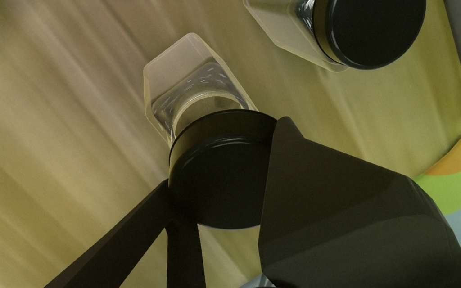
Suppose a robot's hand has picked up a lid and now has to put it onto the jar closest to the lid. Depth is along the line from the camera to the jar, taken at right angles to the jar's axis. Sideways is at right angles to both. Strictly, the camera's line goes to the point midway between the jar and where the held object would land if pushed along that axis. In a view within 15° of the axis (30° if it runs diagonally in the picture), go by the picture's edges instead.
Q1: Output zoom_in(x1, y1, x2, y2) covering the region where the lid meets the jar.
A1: zoom_in(80, 28, 340, 288)
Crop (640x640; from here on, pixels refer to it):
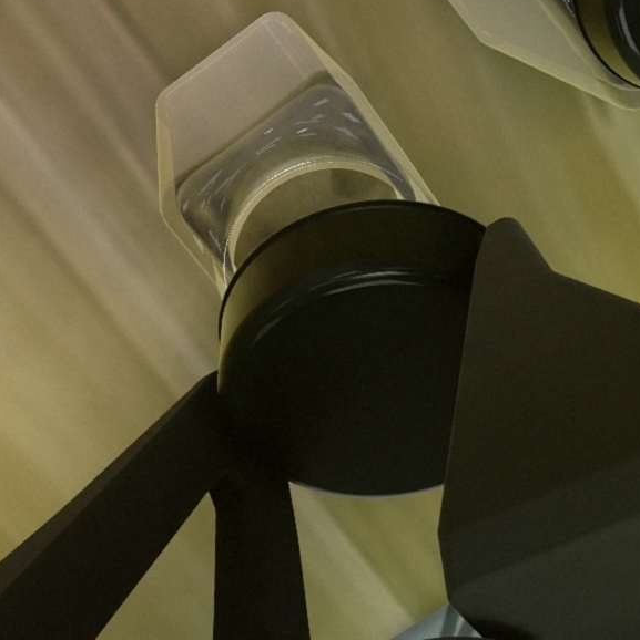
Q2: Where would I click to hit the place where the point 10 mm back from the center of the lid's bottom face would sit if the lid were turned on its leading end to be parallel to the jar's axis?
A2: [395, 362]
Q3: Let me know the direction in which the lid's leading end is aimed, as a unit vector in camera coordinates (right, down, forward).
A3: [-0.07, -0.63, 0.77]
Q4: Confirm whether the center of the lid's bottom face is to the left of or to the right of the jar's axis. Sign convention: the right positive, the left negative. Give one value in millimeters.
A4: 2
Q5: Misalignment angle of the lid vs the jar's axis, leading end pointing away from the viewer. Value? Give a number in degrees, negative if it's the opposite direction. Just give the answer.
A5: -12
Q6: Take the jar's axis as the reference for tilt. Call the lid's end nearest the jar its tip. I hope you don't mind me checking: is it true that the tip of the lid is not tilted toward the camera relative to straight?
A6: No
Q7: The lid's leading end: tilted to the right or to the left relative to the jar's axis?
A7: Right
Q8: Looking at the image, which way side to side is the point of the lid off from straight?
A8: Right
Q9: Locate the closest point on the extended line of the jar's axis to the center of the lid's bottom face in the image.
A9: [365, 333]
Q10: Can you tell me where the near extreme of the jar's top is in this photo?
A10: [281, 163]
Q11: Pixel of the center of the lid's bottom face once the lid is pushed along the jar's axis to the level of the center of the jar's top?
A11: [342, 259]
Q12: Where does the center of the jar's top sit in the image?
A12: [331, 263]
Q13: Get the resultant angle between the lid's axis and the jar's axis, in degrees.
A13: 18
